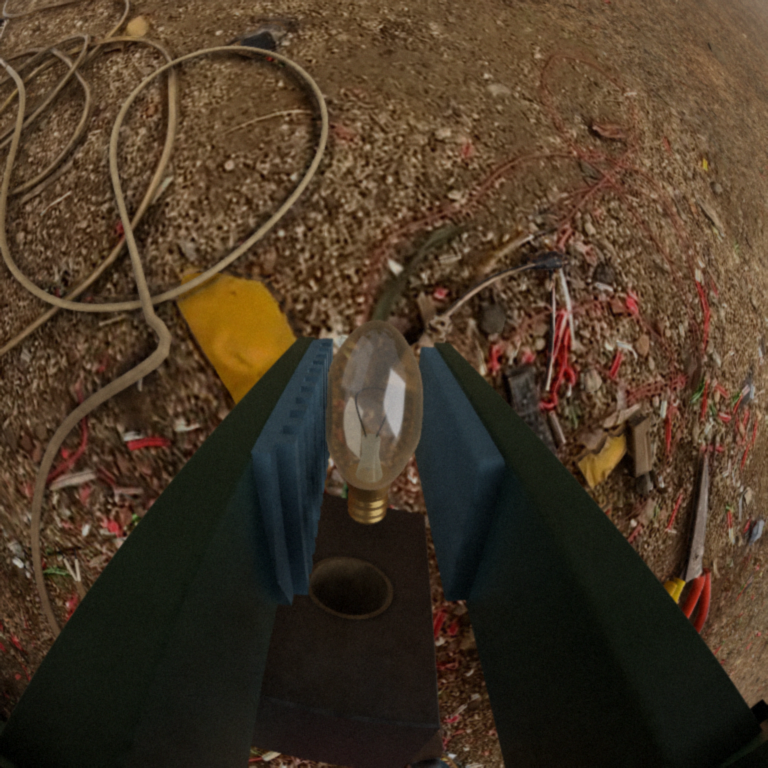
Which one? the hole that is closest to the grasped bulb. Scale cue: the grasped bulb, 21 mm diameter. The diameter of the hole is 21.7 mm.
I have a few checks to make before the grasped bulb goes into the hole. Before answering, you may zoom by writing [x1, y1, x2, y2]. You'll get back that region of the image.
[190, 240, 630, 680]
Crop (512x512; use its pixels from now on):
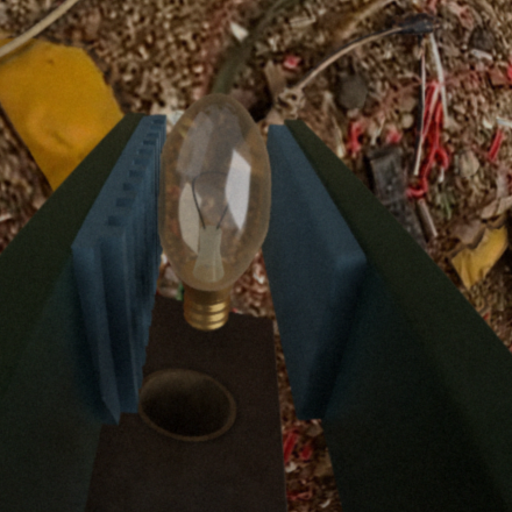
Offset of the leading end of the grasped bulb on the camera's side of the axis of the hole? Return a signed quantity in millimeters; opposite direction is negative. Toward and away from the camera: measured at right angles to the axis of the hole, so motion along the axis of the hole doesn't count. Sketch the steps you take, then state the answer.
Leading end at (205, 325), hole at (185, 402)
Gap along the axis ≈ 24.0 mm
Pushed straight in, it lands at (185, 402)
Its miss has a component of 0.7 px nearer to the camera
Scale that way ≈ 2.88 px/mm
Offset = 0.7 / 2.88 = 0.2 mm
So: +0.2
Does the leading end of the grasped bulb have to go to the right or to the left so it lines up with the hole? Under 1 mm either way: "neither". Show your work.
Leading end at (205, 325), hole at (185, 402)
Gap along the axis ≈ 24.0 mm
Pushed straight in, it lands at (185, 402)
Its miss has a component of 0.3 px to the left
Scale that way ≈ 4.26 px/mm
Offset = 0.3 / 4.26 = 0.1 mm
So: neither
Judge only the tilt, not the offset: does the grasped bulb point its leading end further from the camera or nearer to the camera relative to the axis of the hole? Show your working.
If it were straight, the grasped bulb would be seen about 55° from end-on
It's seen about 47° from end-on
Its back end leans 55 - 47 = 8° nearer to the camera, so its leading end points further from the camera
So: further
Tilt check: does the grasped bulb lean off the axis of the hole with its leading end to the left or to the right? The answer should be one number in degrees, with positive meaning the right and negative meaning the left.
+8
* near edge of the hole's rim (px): (177, 434)
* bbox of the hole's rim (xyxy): [139, 372, 230, 436]
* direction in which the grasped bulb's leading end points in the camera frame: [-0.07, 0.92, 0.37]
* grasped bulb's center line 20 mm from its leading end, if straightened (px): (226, 240)
